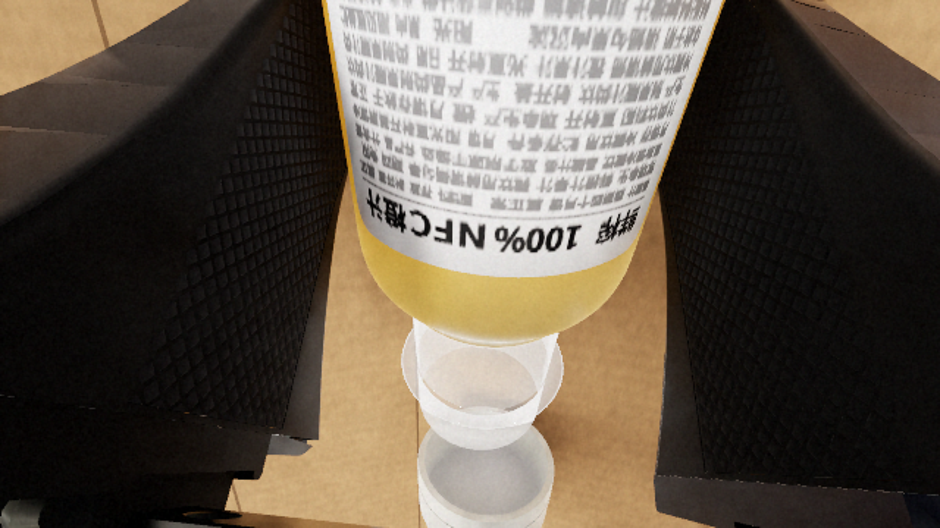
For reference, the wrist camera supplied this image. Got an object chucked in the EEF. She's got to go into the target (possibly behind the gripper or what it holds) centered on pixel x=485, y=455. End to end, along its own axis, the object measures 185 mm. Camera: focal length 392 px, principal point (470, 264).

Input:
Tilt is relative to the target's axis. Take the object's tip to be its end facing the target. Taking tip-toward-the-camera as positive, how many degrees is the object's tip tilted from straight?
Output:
-14 degrees
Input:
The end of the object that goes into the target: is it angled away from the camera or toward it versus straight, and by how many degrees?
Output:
Away from the camera, 14°
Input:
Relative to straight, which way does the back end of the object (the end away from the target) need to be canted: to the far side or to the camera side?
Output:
Far side
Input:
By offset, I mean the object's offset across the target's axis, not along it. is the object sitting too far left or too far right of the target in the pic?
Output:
too far left
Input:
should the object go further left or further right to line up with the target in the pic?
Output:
further right
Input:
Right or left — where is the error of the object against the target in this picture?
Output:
Left
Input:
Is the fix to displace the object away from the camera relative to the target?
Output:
No
